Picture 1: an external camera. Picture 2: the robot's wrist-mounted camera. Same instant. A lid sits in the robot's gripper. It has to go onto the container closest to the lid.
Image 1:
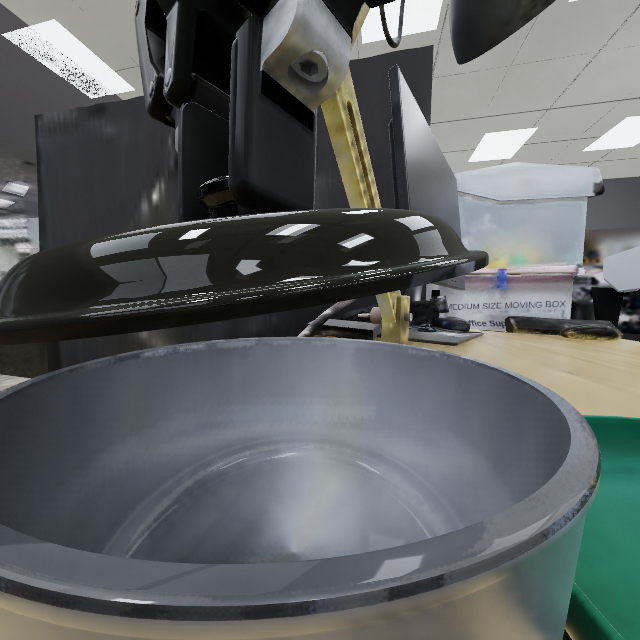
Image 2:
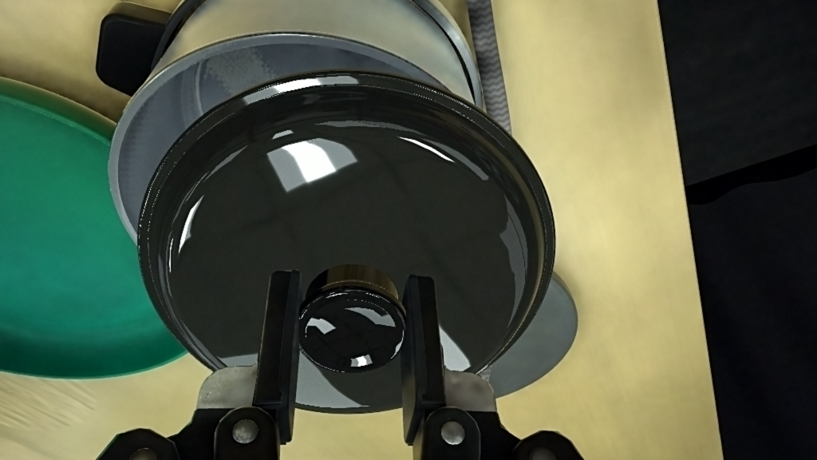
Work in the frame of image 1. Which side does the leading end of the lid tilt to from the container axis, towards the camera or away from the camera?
away

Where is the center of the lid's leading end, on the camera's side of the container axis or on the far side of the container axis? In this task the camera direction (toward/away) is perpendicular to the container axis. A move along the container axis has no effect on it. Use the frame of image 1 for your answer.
far side

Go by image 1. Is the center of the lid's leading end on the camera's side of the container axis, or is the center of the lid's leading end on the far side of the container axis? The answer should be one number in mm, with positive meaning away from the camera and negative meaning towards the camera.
11.2

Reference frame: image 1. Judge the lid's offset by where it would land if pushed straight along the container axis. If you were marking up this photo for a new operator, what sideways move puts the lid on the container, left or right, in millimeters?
Right, 9.2 mm

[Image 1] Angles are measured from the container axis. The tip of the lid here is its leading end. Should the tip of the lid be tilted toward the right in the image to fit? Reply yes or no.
no

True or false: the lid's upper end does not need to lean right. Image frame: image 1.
false
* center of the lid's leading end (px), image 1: [265, 283]
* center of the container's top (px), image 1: [295, 364]
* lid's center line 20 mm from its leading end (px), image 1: [254, 218]
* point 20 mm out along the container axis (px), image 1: [295, 296]
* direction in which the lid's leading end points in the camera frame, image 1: [0.13, 0.97, 0.21]
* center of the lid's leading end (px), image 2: [352, 269]
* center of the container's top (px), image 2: [309, 212]
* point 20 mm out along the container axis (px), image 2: [304, 257]
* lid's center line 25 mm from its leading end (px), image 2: [351, 325]
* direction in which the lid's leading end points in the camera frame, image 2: [-0.07, -0.54, 0.84]
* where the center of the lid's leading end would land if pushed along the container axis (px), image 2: [354, 214]
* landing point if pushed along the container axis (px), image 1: [265, 357]
